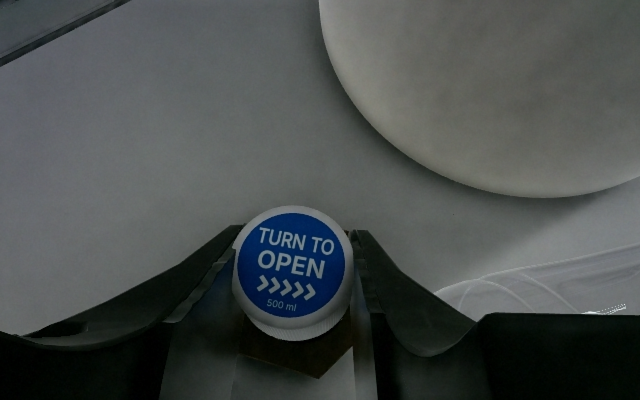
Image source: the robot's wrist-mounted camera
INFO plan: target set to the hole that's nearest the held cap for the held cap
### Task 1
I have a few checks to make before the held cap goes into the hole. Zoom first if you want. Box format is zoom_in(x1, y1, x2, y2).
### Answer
zoom_in(190, 180, 400, 390)
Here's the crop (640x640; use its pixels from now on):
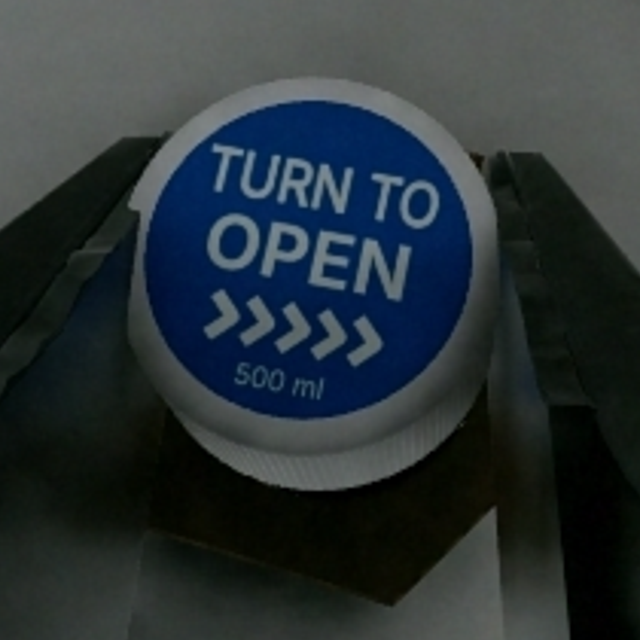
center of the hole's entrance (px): [332, 340]
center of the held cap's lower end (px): [322, 311]
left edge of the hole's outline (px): [178, 340]
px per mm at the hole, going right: 9.7
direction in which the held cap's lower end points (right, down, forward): [0.02, 0.38, 0.93]
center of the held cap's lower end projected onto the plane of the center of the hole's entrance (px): [333, 344]

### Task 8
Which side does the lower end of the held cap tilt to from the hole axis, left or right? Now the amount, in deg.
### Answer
2° right

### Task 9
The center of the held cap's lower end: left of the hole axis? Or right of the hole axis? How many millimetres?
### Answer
0 mm

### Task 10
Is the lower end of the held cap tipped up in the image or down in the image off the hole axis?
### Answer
down

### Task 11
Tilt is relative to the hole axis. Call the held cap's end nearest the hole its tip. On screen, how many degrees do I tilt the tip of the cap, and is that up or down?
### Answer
7°, up

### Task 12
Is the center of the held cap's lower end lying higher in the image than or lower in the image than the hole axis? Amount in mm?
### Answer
0 mm
